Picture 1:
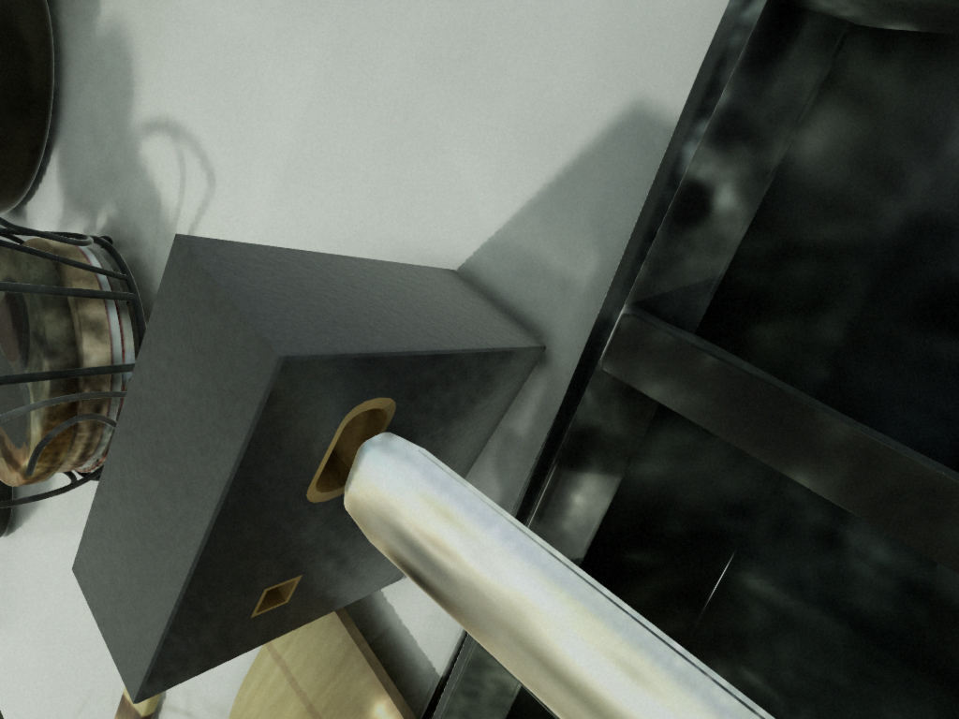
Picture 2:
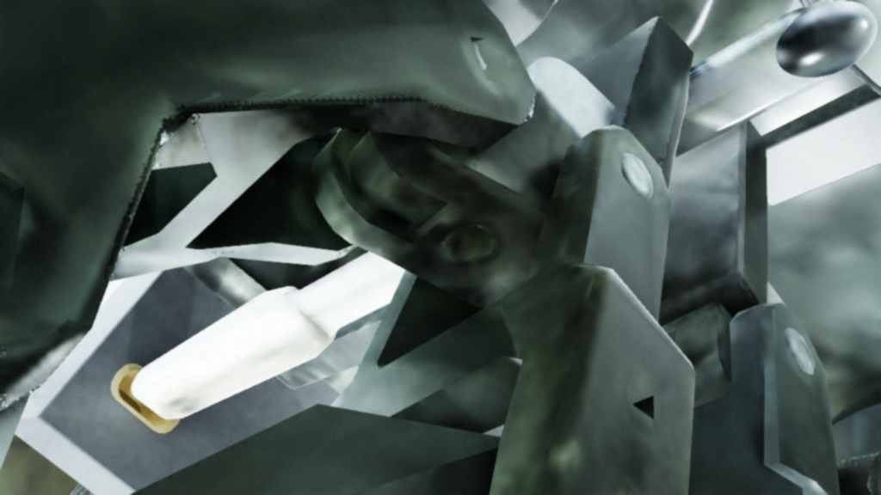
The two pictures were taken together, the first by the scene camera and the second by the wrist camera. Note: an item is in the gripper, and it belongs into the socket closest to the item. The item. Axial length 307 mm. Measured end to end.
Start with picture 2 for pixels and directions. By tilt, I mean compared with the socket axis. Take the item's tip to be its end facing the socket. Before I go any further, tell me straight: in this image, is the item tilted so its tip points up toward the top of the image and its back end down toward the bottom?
No

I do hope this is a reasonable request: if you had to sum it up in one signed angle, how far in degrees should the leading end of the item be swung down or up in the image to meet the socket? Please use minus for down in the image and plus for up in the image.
+9°

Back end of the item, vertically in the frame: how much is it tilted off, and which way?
9°, up

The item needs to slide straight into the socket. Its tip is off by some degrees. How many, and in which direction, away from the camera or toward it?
4 degrees, away from the camera.
